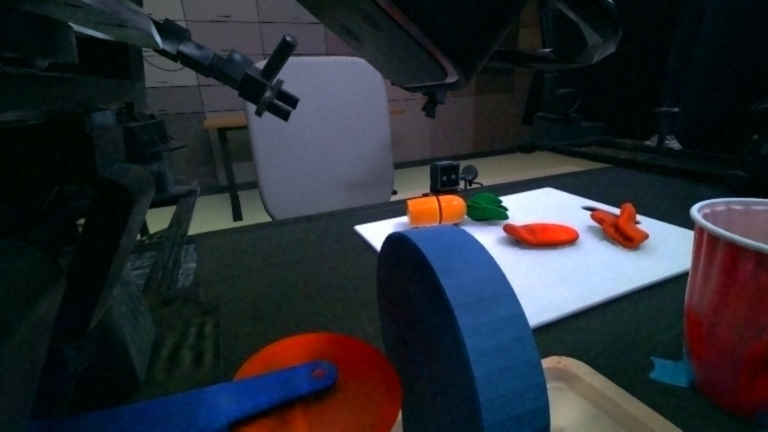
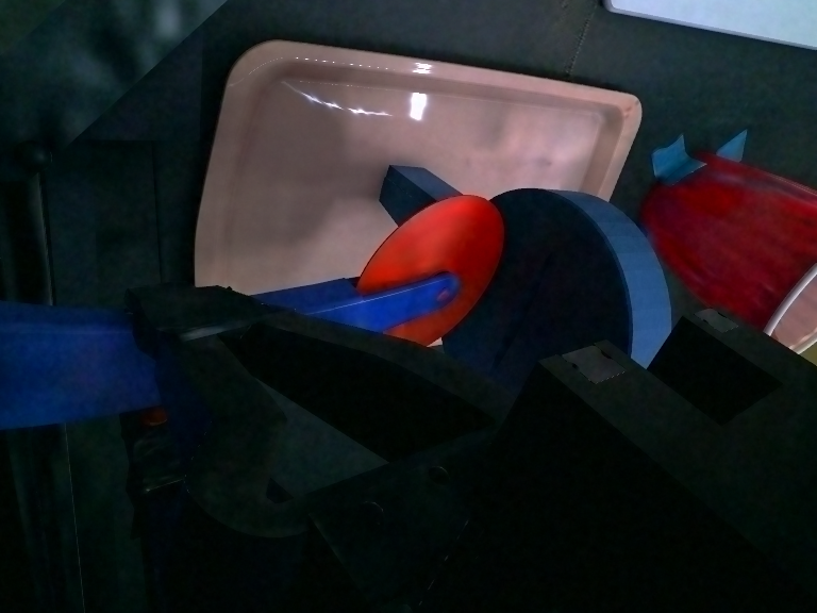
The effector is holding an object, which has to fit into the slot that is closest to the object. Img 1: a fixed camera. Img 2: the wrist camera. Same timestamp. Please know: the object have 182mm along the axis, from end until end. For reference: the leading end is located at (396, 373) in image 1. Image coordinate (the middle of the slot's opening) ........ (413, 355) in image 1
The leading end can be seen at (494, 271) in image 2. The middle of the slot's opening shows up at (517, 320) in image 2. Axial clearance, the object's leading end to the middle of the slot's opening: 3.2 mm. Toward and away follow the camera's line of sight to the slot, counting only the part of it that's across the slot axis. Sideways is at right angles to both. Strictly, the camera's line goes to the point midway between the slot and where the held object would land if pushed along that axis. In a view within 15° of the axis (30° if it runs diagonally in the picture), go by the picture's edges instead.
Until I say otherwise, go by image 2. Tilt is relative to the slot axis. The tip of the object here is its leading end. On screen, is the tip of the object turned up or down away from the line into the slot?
up
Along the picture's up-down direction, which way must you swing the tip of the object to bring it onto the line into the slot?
Downward
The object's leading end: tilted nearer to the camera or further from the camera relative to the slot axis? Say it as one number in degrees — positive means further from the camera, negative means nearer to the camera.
5.6
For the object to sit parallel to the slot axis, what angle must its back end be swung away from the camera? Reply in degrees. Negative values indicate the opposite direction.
5.6
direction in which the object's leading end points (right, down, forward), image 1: [0.94, -0.03, 0.33]
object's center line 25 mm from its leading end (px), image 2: (441, 279)
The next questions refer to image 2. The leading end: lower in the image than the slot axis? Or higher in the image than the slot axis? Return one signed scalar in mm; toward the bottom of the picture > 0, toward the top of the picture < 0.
-16.8
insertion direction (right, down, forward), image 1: [0.95, -0.14, 0.28]
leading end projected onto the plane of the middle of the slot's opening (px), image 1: (404, 370)
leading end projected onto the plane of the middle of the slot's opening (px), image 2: (501, 271)
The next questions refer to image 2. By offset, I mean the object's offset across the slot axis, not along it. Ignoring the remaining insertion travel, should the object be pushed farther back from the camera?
No.
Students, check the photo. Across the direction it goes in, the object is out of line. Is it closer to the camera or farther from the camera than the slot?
Farther
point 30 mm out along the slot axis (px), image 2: (447, 327)
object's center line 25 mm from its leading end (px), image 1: (331, 384)
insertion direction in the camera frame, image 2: [0.82, -0.06, 0.57]
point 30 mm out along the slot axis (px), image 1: (327, 378)
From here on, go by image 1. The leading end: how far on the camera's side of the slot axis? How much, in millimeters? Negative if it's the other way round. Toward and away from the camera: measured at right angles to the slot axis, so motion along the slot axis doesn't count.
-17.4
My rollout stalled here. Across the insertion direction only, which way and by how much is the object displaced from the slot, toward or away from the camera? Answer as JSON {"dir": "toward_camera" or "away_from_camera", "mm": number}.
{"dir": "away_from_camera", "mm": 17.4}
